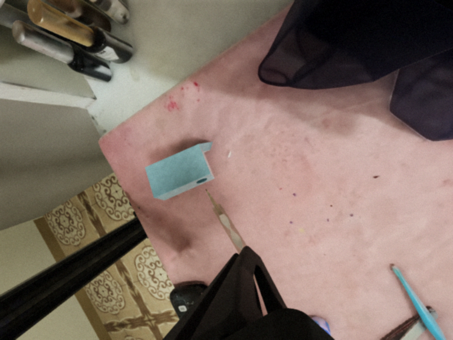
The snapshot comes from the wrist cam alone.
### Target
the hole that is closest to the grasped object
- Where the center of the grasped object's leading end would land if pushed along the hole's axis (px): (202, 180)
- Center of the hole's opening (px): (201, 180)
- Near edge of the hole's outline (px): (201, 179)
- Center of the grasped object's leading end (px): (205, 189)
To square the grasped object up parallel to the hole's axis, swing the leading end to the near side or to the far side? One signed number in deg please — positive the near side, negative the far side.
10
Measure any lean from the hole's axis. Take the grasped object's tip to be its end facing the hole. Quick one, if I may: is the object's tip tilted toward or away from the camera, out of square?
Away
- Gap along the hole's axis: 8.1 mm
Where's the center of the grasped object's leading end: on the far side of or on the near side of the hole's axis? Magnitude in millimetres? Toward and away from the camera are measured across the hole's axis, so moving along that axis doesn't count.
Unclear from this view: somewhere between 11.0 mm to the near side and 1.0 mm to the far side. A closer look or another angle would help.
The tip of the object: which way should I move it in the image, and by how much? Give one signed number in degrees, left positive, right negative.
-9°
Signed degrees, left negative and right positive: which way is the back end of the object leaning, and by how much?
+9°
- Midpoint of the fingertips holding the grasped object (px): (246, 255)
